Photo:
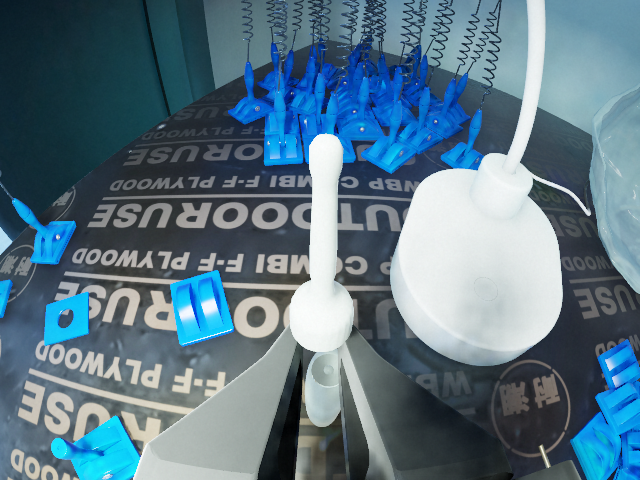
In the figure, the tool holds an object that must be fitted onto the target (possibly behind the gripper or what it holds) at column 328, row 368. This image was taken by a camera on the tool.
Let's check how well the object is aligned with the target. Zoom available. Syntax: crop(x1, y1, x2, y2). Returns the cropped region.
crop(270, 270, 410, 410)
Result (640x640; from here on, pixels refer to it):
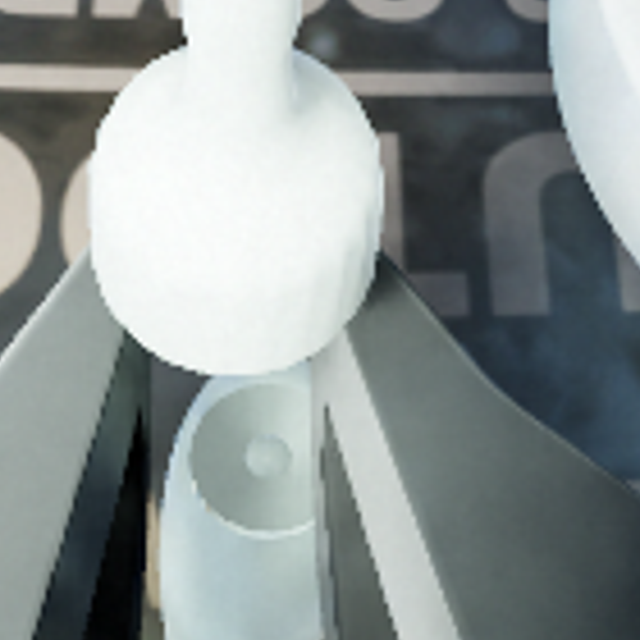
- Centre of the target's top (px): (269, 451)
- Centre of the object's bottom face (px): (234, 246)
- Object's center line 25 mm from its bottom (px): (240, 24)
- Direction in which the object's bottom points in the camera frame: [-0.01, 0.65, 0.76]
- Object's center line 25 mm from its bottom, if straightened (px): (248, 38)
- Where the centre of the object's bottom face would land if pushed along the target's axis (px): (222, 412)
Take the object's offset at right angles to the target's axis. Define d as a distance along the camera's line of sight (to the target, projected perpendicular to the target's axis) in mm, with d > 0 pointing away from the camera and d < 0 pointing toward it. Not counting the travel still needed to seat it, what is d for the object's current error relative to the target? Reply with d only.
3
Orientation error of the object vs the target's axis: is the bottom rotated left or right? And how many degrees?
Right, 1 deg
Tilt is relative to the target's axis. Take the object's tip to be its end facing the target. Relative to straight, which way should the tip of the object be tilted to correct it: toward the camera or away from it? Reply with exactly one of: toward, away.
away
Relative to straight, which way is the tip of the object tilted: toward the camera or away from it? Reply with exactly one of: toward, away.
toward
